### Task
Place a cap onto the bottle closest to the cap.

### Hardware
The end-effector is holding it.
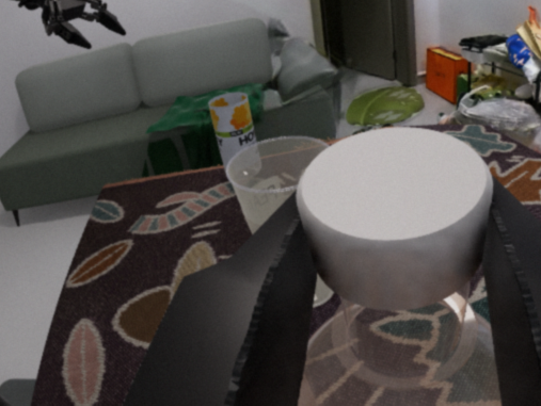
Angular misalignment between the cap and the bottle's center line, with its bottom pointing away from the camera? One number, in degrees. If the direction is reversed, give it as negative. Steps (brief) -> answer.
If it were straight, the cap would be seen about 48° from end-on
It's seen about 44° from end-on
Its back end leans 48 - 44 = 4° towards the camera, so its bottom points away from the camera
Final answer: 4

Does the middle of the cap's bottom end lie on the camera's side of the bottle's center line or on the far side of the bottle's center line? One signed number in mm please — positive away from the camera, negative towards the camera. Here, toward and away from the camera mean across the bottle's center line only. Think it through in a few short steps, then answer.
Bottom at (397, 238), bottle at (405, 323)
Gap along the axis ≈ 33.5 mm
Pushed straight on, it lands at (399, 335)
Its miss has a component of 12.4 px towards the camera
Scale that way ≈ 3.18 px/mm
Offset = 12.4 / 3.18 = 3.9 mm
Final answer: -3.9

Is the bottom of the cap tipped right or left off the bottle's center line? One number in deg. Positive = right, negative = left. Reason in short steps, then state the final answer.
Bottom at (397, 238)
10 mm back along its center line: (395, 198)
If it were straight, that would be at (396, 195)
The difference has a component of 1.5 px left
At about 5.86 px/mm, that's 1.5 / 5.86 = 0.3 mm
Its back end leans asin(0.3 / 10) = 2° that way, so its bottom points right
Final answer: 2

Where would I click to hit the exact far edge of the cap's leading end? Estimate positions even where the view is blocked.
(397, 185)

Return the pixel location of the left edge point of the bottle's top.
(331, 322)

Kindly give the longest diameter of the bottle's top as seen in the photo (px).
148

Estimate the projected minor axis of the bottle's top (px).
114
